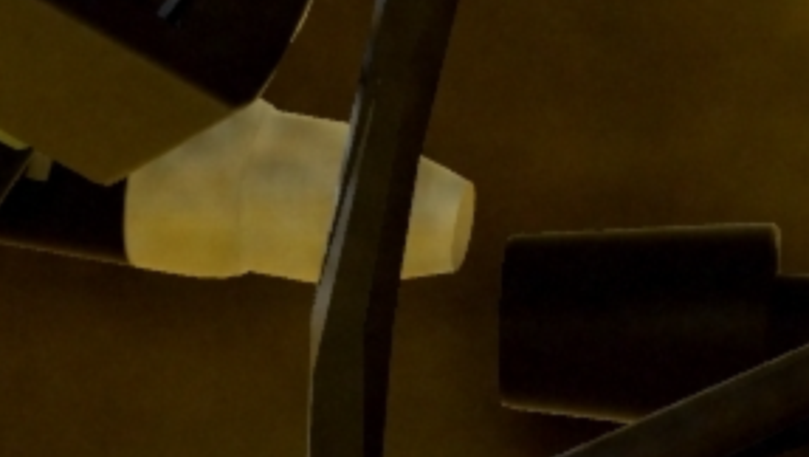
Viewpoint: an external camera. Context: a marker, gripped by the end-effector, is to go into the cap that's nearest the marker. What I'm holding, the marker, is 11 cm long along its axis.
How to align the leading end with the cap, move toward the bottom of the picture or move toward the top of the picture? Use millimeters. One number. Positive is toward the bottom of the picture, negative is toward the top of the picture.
8.1
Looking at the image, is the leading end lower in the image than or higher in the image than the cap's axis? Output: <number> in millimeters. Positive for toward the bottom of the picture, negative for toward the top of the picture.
-8.1
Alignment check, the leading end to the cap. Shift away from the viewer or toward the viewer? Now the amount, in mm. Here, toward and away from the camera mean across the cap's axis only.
Hard to tell from this view: probably between 12.0 mm toward and 3.0 mm away. A closer look or another angle would help.
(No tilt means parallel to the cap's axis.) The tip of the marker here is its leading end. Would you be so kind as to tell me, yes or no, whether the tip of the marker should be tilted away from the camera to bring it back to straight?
Yes
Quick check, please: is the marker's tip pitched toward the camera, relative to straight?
Yes
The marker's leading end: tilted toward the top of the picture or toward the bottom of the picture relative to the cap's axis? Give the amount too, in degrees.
8° down
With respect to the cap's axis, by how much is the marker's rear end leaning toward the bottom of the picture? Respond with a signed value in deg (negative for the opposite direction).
-8
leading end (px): [463, 226]
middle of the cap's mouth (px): [508, 320]
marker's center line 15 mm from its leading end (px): [299, 197]
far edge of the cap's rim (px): [514, 320]
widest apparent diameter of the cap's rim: 164 px
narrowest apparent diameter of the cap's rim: 12 px
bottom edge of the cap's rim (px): [505, 404]
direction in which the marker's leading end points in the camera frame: [0.97, 0.18, -0.15]
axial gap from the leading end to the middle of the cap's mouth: 4.3 mm
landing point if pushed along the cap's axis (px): [511, 228]
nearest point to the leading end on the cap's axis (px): [460, 319]
